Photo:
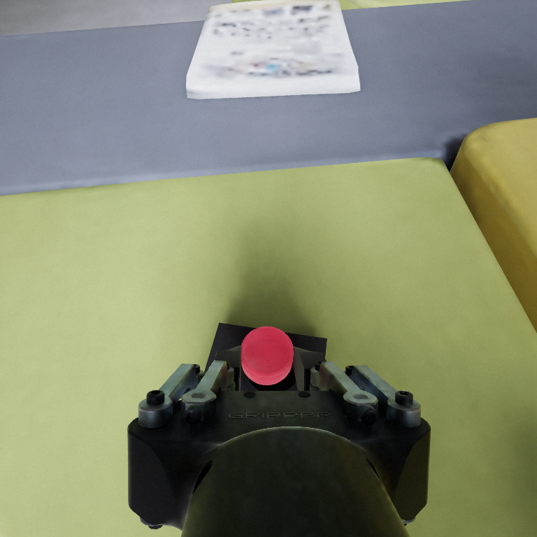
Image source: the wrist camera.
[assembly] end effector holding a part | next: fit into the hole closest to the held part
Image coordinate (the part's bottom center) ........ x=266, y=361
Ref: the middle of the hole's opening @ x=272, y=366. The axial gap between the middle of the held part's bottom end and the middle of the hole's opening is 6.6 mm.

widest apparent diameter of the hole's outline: 54 px
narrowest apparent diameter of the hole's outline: 52 px
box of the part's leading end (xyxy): [242, 339, 291, 386]
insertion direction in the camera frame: [0.05, 0.61, 0.79]
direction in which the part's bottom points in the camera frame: [-0.02, 0.60, 0.80]
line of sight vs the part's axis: 23°
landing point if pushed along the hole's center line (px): x=267, y=365
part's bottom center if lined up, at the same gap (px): x=272, y=362
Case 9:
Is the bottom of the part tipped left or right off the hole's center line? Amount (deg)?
left, 4°
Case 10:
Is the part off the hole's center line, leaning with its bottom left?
yes
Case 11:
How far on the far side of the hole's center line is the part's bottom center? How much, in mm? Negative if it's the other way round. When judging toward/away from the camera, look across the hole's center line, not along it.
0.9
